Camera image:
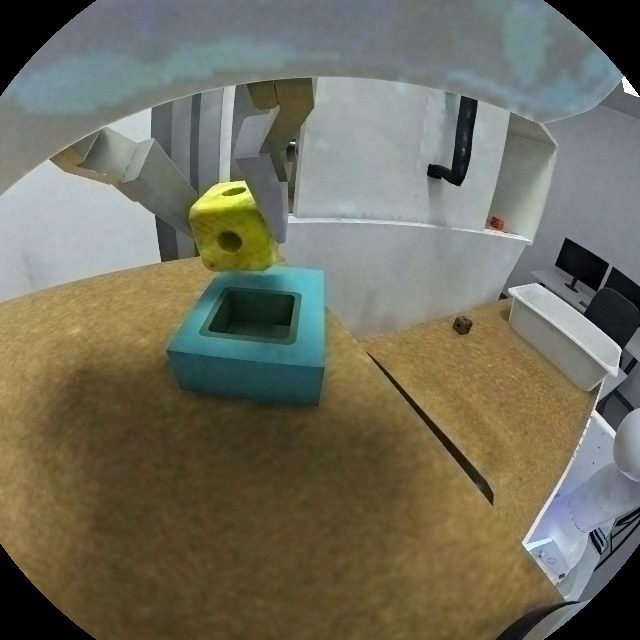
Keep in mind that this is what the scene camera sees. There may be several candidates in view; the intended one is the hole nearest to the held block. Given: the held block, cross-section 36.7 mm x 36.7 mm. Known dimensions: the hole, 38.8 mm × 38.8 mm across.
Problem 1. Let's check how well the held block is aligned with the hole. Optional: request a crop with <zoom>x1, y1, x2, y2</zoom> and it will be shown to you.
<zoom>120, 140, 400, 420</zoom>
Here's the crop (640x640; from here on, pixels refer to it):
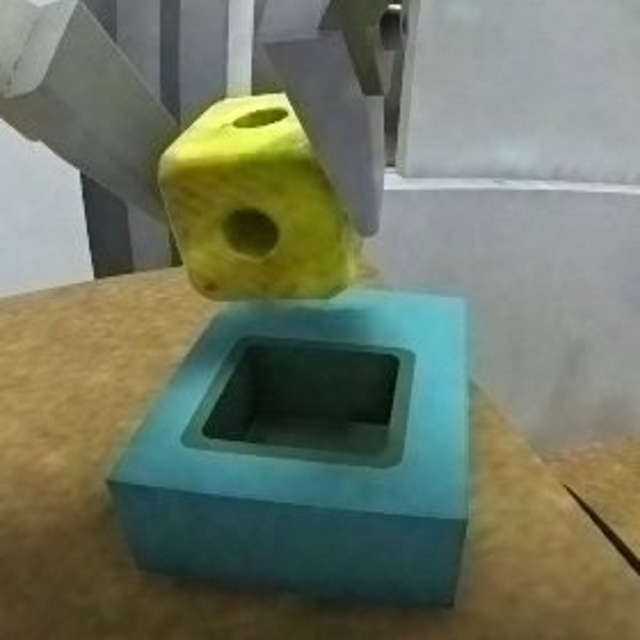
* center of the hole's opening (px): x=307, y=392
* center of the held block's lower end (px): x=288, y=259
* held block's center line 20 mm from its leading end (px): x=273, y=185
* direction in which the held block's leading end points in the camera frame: [0.01, 0.68, 0.74]
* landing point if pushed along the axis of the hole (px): x=290, y=338
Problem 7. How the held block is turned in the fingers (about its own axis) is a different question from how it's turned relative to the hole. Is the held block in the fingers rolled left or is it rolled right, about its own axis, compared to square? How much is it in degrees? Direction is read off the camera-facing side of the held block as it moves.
right, 2°
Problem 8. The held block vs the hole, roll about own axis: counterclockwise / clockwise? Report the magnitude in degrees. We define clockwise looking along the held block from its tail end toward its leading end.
clockwise, 1°
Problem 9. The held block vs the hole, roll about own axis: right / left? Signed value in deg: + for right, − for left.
-1
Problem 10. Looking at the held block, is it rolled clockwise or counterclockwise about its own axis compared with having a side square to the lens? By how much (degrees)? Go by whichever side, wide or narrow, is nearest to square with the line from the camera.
clockwise, 21°
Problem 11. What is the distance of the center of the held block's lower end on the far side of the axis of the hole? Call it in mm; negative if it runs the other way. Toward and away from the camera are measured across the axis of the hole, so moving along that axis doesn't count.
25
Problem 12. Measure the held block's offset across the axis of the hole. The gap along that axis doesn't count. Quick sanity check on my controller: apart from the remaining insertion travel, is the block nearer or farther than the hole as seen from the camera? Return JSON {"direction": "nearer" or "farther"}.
{"direction": "farther"}
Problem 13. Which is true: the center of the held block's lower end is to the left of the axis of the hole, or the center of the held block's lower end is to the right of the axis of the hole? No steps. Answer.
left
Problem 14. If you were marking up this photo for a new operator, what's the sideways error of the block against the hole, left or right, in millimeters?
Left, 3 mm
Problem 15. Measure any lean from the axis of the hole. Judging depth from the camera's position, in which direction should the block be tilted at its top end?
Away from the camera's position
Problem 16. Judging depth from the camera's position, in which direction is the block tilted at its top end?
Toward the camera's position
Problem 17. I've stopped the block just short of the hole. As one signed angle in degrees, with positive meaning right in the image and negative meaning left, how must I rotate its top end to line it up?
9°
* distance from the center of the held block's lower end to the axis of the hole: 25 mm
